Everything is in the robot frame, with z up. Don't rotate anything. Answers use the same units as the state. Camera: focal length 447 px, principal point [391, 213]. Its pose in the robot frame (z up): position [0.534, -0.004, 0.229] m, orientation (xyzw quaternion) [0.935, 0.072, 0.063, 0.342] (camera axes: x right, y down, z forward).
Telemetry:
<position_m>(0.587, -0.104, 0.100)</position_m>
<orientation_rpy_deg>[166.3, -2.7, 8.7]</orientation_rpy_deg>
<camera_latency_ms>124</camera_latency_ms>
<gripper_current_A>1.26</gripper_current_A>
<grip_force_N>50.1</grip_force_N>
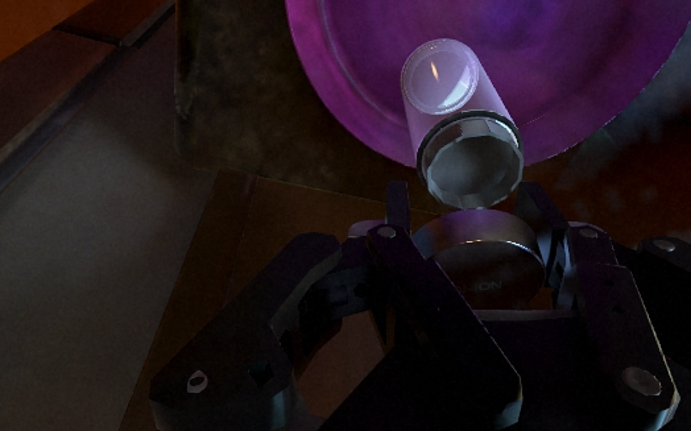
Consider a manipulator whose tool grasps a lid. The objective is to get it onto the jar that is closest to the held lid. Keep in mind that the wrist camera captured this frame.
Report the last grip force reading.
50.1 N
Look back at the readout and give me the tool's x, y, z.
(0.587, -0.104, 0.100)
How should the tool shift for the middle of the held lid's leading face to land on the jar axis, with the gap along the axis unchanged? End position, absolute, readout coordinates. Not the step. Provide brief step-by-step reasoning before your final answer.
Now at (0.587, -0.104, 0.100)
Move by (0.008, 0.008, 0.000)
x: 0.587 + 0.008 = 0.595
y: -0.104 + 0.008 = -0.096
z: 0.100 + 0.000 = 0.100
Final answer: (0.595, -0.096, 0.100)
